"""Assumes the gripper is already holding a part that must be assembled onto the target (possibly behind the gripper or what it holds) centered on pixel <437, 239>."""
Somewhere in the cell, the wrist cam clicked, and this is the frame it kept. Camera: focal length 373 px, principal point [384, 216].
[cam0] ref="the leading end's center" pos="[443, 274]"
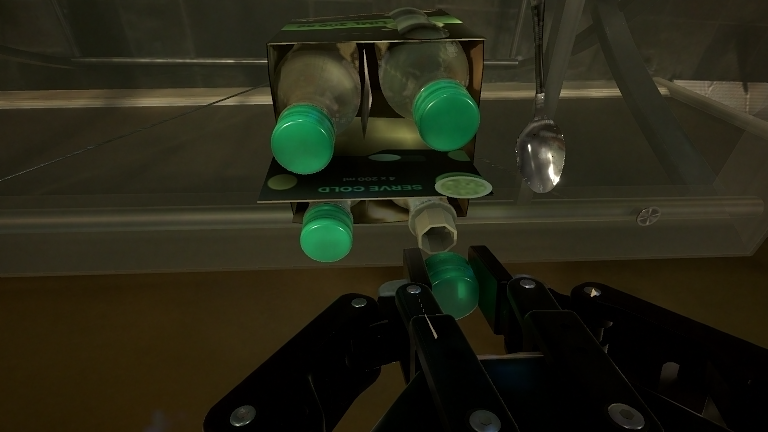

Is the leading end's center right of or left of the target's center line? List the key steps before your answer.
Leading end at [443, 274], target at [437, 239]
Gap along the axis ≈ 22.3 mm
Pushed straight on, it lands at [435, 243]
Its miss has a component of 3.3 px left
Scale that way ≈ 2.02 px/mm
Offset = 3.3 / 2.02 = 1.6 mm
Final answer: Left
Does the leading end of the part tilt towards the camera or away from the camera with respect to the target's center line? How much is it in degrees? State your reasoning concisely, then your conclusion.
Leading end at [443, 274]
10 mm back along its center line: [448, 288]
If it were straight, that would be at [447, 290]
The difference has a component of 1.9 px towards the camera
At about 1.59 px/mm, that's 1.9 / 1.59 = 1.2 mm
Its back end leans asin(1.2 / 10) = 7° that way, so its leading end points away from the camera
Final answer: Away, 7°
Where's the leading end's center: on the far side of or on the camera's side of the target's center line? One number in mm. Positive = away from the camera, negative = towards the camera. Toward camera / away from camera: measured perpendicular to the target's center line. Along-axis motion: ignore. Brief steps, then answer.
Leading end at [443, 274], target at [437, 239]
Gap along the axis ≈ 22.3 mm
Pushed straight on, it lands at [435, 243]
Its miss has a component of 2.8 px away from the camera
Scale that way ≈ 1.52 px/mm
Offset = 2.8 / 1.52 = 1.8 mm
Final answer: 1.8
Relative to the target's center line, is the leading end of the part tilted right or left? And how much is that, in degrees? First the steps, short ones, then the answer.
Leading end at [443, 274]
10 mm back along its center line: [448, 288]
If it were straight, that would be at [447, 290]
The difference has a component of 0.7 px right
At about 2.34 px/mm, that's 0.7 / 2.34 = 0.3 mm
Its back end leans asin(0.3 / 10) = 2° that way, so its leading end points left
Final answer: Left, 2°
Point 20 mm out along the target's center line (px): [445, 267]
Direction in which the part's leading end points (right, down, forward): [-0.05, -0.47, 0.88]
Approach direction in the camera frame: [-0.06, -0.58, 0.81]
